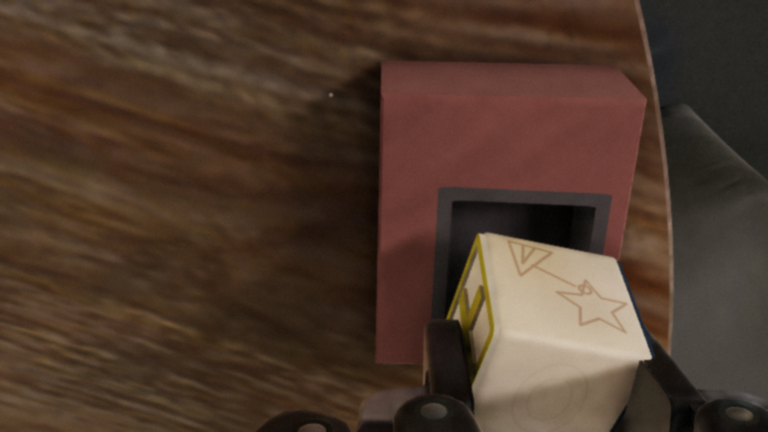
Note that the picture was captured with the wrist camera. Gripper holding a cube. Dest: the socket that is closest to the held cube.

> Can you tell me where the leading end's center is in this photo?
(527, 293)
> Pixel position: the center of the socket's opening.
(517, 265)
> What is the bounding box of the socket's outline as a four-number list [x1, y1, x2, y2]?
[444, 200, 596, 324]
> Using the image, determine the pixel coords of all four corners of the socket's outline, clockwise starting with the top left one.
(452, 200), (596, 203), (578, 324), (444, 322)
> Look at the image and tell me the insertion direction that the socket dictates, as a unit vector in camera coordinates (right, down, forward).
[0.00, -0.44, 0.90]
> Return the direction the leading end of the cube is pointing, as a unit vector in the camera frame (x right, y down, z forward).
[0.01, -0.61, 0.79]
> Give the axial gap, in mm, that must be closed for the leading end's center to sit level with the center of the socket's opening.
9.9 mm
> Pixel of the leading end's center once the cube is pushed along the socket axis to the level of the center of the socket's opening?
(520, 270)
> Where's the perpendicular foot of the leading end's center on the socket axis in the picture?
(524, 287)
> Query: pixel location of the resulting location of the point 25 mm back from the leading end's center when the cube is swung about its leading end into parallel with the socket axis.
(547, 363)
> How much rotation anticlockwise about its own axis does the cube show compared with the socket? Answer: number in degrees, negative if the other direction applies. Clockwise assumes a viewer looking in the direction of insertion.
-11
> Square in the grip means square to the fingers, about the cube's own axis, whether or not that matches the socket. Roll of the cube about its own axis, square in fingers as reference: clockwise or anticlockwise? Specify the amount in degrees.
clockwise, 12°
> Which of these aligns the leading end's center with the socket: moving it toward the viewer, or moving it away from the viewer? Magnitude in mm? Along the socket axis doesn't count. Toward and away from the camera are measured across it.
toward, 1.7 mm
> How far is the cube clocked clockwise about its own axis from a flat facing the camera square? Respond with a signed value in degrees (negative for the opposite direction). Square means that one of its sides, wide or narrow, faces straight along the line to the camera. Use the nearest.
+26
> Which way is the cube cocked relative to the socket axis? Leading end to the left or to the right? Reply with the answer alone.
right
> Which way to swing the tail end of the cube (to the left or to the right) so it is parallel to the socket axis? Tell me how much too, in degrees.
right, 4°
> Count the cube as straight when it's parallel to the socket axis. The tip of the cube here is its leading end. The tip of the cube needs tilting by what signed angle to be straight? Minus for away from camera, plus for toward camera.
-10°
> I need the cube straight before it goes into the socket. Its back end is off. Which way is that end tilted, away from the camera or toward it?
Away from the camera.
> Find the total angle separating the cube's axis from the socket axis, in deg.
11°
